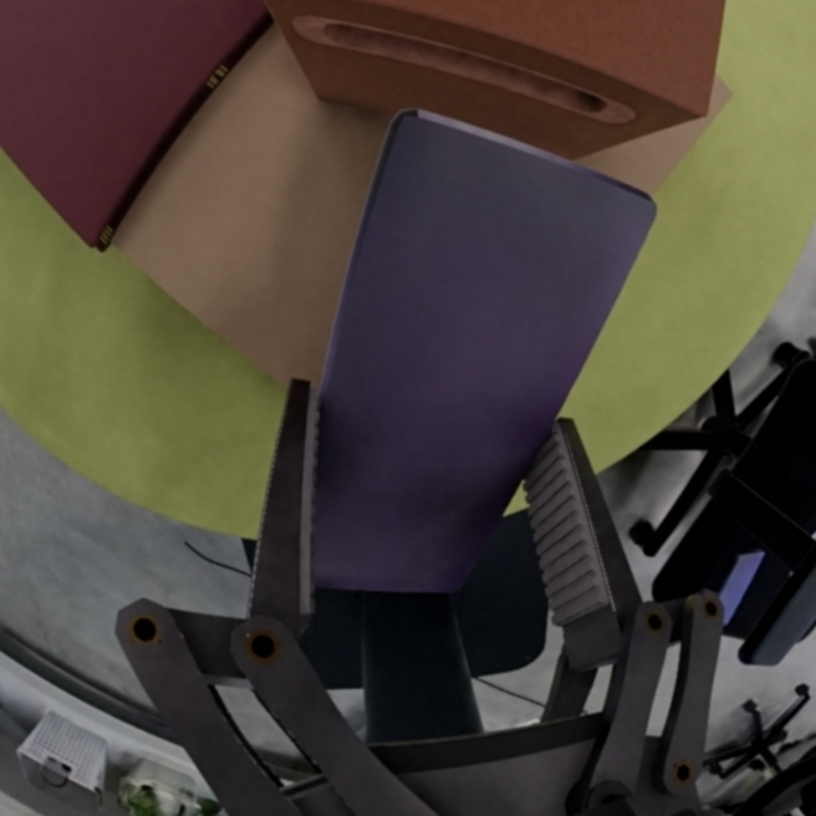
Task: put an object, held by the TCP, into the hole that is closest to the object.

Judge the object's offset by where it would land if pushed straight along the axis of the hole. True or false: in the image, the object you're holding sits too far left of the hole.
False

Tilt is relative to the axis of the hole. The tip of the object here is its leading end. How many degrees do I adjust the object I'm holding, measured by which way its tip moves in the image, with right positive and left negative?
-6°

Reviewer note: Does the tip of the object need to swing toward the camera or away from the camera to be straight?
The tip needs to swing 16° away from the camera.

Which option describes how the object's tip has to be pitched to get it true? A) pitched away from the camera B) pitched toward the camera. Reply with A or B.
A
